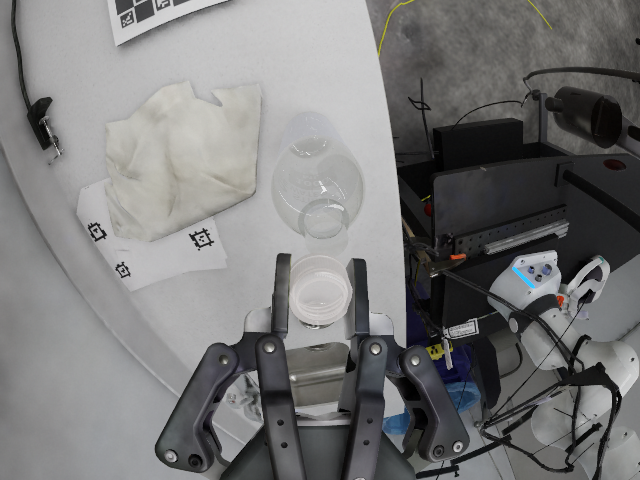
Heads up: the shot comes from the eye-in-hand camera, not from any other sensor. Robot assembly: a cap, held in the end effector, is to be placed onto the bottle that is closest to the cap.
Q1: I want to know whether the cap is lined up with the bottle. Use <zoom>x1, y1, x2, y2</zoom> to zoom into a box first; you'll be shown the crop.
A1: <zoom>200, 180, 380, 360</zoom>
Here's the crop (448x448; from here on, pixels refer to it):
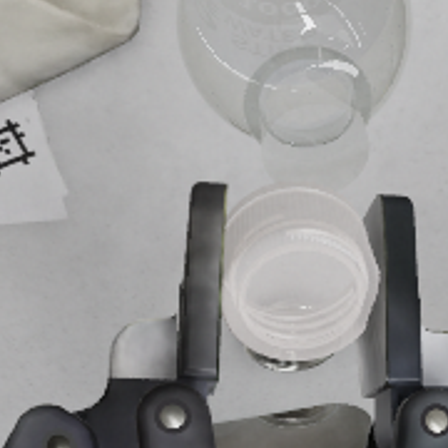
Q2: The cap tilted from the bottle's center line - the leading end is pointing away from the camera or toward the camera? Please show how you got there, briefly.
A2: Leading end at (292, 248)
10 mm back along its center line: (296, 274)
If it were straight, that would be at (295, 281)
The difference has a component of 6.6 px toward the camera
At about 3.73 px/mm, that's 6.6 / 3.73 = 1.8 mm
Its rear end leans asin(1.8 / 10) = 10° that way, so its leading end points away from the camera
Answer: away
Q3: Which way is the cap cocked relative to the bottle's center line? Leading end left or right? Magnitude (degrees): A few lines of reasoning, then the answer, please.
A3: Leading end at (292, 248)
10 mm back along its center line: (296, 274)
If it were straight, that would be at (295, 281)
The difference has a component of 2.4 px right
At about 5.14 px/mm, that's 2.4 / 5.14 = 0.5 mm
Its rear end leans asin(0.5 / 10) = 3° that way, so its leading end points left
Answer: left, 3 degrees
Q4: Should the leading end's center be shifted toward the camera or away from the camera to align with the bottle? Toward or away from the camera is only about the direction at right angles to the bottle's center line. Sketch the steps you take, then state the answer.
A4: Leading end at (292, 248), bottle at (308, 109)
Gap along the axis ≈ 34.2 mm
Pushed straight on, it lands at (284, 158)
Its miss has a component of 45.5 px away from the camera
Scale that way ≈ 3.54 px/mm
Offset = 45.5 / 3.54 = 12.9 mm
Answer: toward
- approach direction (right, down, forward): [-0.07, -0.54, 0.84]
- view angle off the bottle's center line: 30 degrees
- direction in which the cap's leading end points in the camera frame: [-0.09, -0.37, 0.92]
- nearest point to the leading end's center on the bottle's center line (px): (322, 194)
